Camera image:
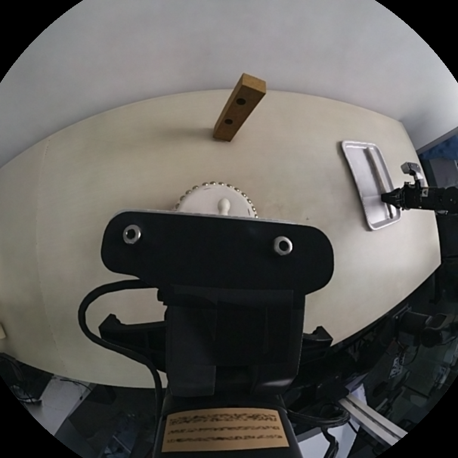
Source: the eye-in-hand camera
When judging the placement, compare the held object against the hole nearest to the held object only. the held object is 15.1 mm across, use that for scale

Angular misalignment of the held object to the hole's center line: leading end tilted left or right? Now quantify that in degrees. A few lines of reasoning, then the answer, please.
Leading end at (224, 198)
10 mm back along its center line: (223, 206)
If it were straight, that would be at (223, 206)
The difference has a component of 0.2 px right
At about 0.83 px/mm, that's 0.2 / 0.83 = 0.2 mm
Its rear end leans asin(0.2 / 10) = 1° that way, so its leading end points left
So: left, 1°
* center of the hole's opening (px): (241, 101)
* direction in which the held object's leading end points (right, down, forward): [0.06, -0.93, 0.35]
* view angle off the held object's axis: 60°

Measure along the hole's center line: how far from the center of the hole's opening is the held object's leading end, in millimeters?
Hard to tell at this size: about 149 to 184 mm. A closer look would help.
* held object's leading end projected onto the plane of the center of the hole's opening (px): (235, 98)
